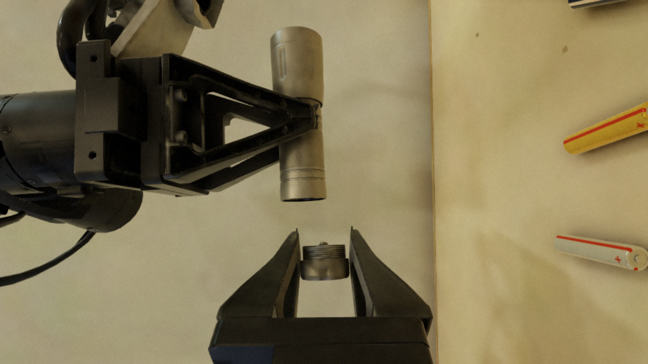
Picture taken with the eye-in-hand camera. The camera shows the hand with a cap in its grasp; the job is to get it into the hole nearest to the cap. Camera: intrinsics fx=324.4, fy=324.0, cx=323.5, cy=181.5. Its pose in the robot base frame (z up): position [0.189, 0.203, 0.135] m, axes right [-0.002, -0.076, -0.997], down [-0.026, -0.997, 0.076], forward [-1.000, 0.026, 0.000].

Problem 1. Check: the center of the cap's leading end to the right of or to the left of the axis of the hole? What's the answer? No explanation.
right

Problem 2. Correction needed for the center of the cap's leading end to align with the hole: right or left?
left

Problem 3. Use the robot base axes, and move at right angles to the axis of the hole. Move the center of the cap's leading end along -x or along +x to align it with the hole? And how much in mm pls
Can't tell exactly from this view: probably between 15 mm -x and 9 mm +x. I'd look again from closer, or from another side.

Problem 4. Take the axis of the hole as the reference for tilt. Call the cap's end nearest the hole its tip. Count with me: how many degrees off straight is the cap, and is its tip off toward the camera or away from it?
5 degrees, away from the camera.

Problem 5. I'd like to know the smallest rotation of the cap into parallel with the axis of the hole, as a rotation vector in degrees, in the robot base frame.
[1, 0, -5]

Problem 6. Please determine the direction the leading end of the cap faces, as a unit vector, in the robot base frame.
[-0.18, 0.98, -0.03]

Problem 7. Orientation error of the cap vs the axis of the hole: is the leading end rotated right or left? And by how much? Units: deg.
right, 1°

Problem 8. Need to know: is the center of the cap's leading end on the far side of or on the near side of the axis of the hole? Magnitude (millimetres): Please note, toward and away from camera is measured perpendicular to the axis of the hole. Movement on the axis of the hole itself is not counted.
Can't tell exactly from this view: probably between 18 mm to the near side and 12 mm to the far side. A closer look or another angle would help.
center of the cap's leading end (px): (323, 241)
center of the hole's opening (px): (303, 199)
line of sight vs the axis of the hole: 86°
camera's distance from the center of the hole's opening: 18.5 cm
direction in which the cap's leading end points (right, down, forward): [-0.04, -0.98, 0.21]
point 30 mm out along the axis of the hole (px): (306, 253)
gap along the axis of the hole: 24 mm
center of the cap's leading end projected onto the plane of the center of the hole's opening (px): (321, 198)
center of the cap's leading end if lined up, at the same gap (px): (305, 242)
